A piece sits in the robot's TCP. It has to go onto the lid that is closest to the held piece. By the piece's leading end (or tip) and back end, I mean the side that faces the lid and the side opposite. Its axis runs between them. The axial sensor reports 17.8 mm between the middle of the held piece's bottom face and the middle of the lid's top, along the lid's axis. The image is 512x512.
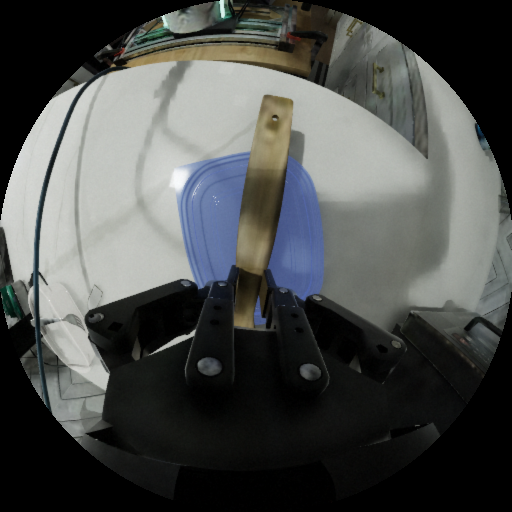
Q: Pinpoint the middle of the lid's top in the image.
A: (255, 246)

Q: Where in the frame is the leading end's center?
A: (244, 271)

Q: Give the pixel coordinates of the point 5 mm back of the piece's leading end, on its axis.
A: (244, 273)

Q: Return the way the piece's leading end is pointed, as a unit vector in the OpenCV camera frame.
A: [-0.02, -0.35, 0.94]

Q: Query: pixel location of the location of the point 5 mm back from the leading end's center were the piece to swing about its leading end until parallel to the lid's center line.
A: (244, 273)

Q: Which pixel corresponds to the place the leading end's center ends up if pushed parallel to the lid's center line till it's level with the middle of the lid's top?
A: (245, 264)

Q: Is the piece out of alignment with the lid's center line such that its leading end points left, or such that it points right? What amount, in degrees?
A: right, 1.7°

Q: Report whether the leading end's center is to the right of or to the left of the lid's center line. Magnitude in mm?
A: left, 9.9 mm

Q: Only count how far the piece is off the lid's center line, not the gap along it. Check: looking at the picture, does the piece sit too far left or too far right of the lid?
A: Too far left

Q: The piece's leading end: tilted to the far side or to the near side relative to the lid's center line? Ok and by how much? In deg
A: near side, 4.8°

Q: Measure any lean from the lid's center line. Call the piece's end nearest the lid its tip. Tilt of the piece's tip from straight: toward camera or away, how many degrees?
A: Toward, 4.8°

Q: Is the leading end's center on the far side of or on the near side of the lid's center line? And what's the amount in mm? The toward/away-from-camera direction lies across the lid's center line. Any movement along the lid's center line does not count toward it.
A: far side, 15.1 mm
